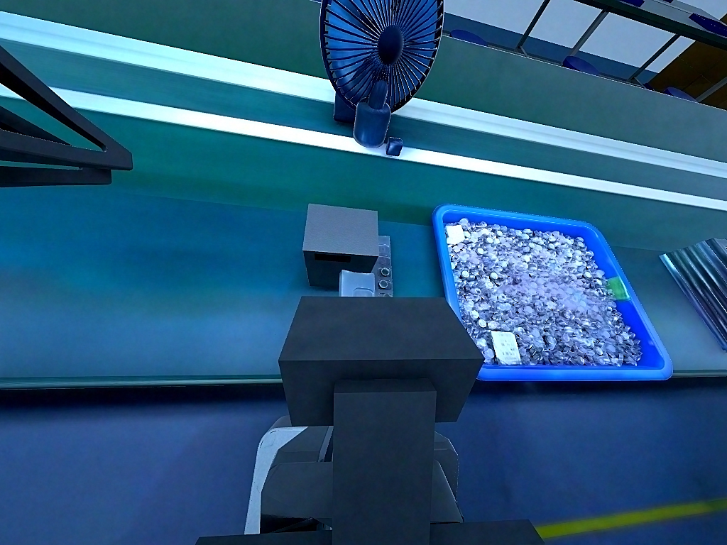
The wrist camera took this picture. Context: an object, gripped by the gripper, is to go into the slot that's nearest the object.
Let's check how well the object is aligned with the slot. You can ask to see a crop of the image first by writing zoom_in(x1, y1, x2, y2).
zoom_in(290, 160, 450, 320)
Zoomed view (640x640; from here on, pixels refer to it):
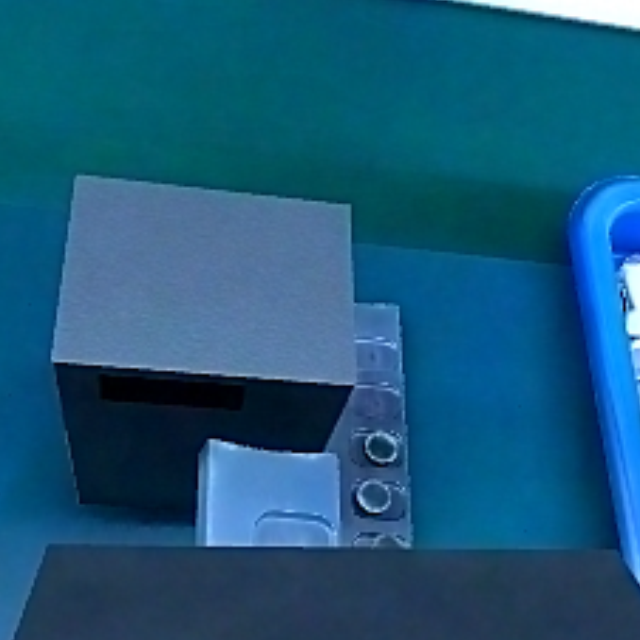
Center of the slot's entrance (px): (172, 393)
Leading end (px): (268, 453)
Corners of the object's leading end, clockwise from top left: (207, 437), (338, 453), (324, 467), (198, 453)
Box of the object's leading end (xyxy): [198, 437, 338, 467]
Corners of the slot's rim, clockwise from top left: (97, 374), (247, 386), (242, 410), (99, 399)
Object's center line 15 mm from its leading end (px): (268, 510)
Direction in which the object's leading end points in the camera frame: [-0.01, -0.92, 0.40]
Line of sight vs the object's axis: 67°
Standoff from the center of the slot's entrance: 16.5 mm
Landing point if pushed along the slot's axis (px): (269, 394)
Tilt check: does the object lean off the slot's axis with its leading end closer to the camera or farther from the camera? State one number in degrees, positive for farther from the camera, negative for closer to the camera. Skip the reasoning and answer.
-1
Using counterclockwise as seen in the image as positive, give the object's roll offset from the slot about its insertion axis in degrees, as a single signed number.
-9
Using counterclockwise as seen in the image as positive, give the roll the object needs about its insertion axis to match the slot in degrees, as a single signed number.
9
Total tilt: 1°
